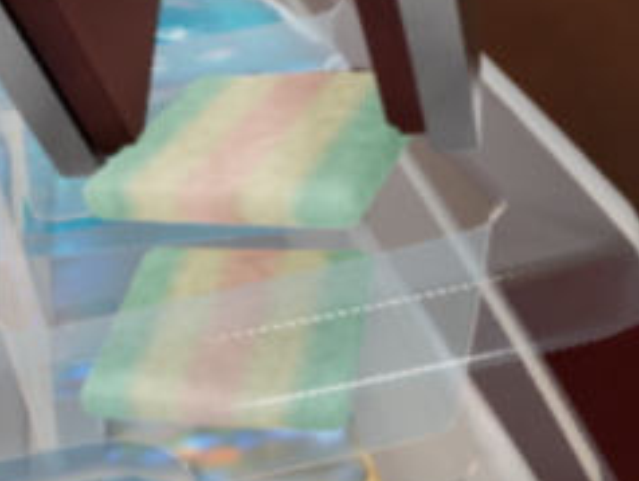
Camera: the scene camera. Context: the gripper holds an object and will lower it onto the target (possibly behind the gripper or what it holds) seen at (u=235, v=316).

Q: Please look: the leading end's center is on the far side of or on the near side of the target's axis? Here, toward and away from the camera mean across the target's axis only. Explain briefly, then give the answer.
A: Leading end at x=269, y=160, target at x=235, y=316
Gap along the axis ≈ 14.2 mm
Pushed straight on, it lands at x=281, y=319
Its miss has a component of 7.4 px to the near side
Scale that way ≈ 7.12 px/mm
Offset = 7.4 / 7.12 = 1.0 mm
Answer: near side
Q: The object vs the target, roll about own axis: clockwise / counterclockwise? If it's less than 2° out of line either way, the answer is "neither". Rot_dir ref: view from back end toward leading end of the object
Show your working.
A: Across its leading end, its midline runs from x=149, y=159 to x=401, y=162
Matched to the target, that would run from x=139, y=170 to x=405, y=149
So it's rolled about 12° clockwise
Answer: clockwise
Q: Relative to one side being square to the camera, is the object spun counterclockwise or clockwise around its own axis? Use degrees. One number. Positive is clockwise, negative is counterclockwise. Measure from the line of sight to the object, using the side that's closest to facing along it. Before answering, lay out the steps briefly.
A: Across its leading end, its midline runs from x=149, y=159 to x=401, y=162
Square to the camera, that would run from x=135, y=183 to x=404, y=137
So it's rolled about 25° clockwise
Answer: 25
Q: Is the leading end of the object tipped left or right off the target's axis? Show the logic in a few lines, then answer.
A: Leading end at x=269, y=160
10 mm back along its center line: x=248, y=32
If it were straight, that would be at x=256, y=35
The difference has a component of 8.2 px left
At about 13.78 px/mm, that's 8.2 / 13.78 = 0.6 mm
Its back end leans asin(0.6 / 10) = 3° that way, so its leading end points right
Answer: right
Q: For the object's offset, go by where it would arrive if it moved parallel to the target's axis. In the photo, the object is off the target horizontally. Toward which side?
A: The right side
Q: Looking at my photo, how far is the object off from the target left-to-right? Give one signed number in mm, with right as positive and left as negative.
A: +3.7 mm
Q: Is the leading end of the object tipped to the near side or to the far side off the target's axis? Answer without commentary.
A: near side
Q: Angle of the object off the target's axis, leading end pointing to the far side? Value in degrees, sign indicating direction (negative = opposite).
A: -5
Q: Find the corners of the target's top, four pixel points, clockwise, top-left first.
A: x=145, y=243, x=376, y=246, x=346, y=407, x=74, y=391
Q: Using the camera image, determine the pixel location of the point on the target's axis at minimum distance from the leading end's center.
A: x=220, y=159
